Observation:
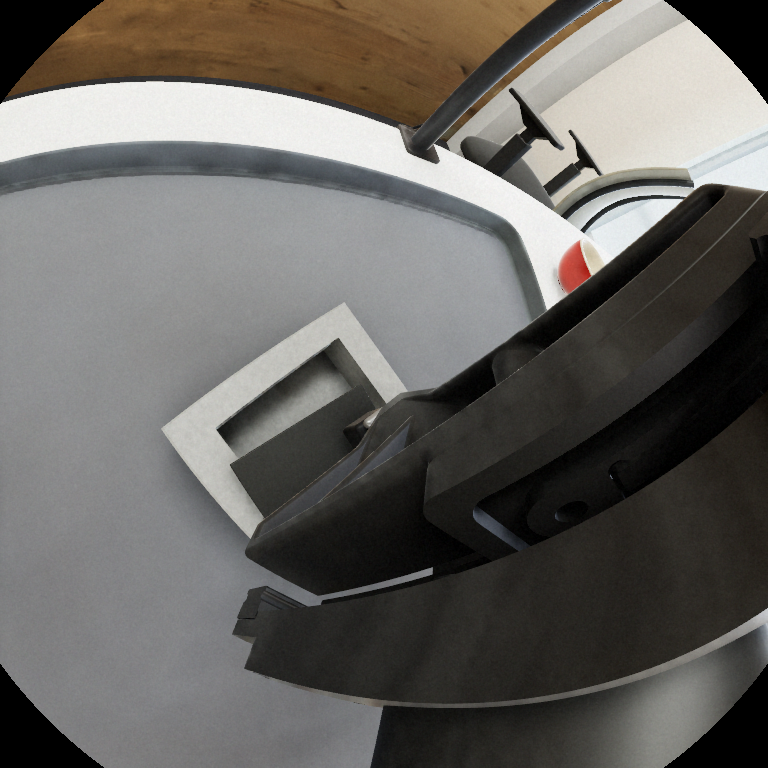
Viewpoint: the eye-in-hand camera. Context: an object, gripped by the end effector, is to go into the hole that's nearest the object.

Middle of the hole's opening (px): [322, 433]
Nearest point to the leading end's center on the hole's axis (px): [324, 433]

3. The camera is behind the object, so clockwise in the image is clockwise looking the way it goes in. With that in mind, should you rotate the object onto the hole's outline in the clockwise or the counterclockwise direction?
Rotate it in the counterclockwise direction.

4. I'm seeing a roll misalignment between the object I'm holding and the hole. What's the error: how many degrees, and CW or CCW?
7.5° CW

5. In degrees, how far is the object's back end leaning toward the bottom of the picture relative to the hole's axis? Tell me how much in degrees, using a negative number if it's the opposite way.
-1.4
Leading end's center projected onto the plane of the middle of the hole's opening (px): [332, 478]
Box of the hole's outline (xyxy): [214, 337, 409, 537]
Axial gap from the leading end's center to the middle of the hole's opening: 3.2 mm
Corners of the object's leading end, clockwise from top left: [229, 464], [359, 384], [419, 485], [310, 578]

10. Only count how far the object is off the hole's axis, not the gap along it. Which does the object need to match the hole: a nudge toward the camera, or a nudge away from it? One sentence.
It needs a nudge toward the camera.
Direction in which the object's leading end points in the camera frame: [-0.51, 0.23, 0.83]

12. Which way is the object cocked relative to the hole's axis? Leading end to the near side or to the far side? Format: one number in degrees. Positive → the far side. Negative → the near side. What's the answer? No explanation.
-0.2
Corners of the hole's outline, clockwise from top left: [214, 428], [338, 337], [409, 435], [308, 537]
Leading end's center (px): [334, 479]
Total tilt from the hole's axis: 1.4 degrees
